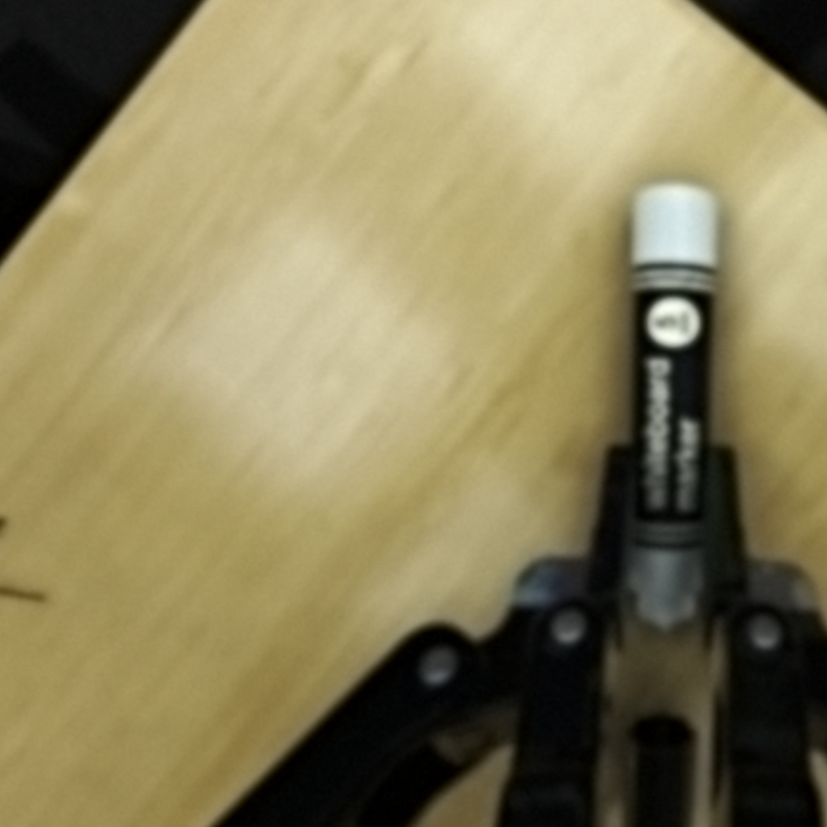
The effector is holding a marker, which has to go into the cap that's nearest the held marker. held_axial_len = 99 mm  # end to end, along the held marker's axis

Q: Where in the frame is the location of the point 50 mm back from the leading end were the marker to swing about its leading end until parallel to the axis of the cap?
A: (673, 414)

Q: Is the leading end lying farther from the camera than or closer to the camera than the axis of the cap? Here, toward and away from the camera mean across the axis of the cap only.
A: Farther

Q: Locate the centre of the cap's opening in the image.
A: (661, 731)

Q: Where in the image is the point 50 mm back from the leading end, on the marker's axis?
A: (670, 414)

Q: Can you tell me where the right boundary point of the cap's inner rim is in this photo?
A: (690, 732)

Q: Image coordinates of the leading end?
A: (664, 629)

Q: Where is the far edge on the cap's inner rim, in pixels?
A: (661, 715)

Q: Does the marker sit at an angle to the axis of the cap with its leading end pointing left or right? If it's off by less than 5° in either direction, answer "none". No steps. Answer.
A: none

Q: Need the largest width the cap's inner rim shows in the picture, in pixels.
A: 58 px

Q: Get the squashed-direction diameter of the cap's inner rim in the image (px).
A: 35 px

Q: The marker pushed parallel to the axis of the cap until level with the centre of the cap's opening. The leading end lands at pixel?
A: (661, 727)

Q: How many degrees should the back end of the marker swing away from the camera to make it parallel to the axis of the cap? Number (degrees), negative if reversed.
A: 1

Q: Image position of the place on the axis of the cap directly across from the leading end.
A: (665, 632)

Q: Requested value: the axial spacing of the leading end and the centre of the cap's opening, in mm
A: 23 mm
